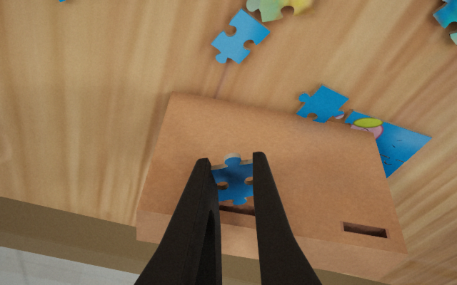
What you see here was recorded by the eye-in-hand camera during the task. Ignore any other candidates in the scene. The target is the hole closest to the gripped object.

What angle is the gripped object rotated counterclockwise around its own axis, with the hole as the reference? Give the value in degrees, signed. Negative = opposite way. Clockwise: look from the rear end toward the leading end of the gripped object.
12

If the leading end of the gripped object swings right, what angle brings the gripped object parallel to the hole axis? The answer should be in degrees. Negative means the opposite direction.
-14

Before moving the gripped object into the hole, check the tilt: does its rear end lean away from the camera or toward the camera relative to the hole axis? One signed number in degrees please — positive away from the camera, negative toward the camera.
-10

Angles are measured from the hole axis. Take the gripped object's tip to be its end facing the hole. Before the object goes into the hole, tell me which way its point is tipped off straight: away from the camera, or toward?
Away

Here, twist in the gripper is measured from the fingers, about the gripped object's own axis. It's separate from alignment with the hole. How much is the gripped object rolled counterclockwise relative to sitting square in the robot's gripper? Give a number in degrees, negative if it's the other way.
7

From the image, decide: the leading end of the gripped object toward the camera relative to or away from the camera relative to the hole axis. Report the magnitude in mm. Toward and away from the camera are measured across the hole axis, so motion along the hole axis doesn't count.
0 mm
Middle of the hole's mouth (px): (236, 208)
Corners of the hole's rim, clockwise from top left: (214, 199), (259, 207), (259, 216), (213, 209)
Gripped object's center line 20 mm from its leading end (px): (234, 173)
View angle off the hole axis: 34°
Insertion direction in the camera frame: [-0.18, 0.67, 0.72]
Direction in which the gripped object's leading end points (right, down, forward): [0.10, 0.61, 0.79]
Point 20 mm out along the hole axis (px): (248, 176)
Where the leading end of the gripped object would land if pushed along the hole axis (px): (237, 208)
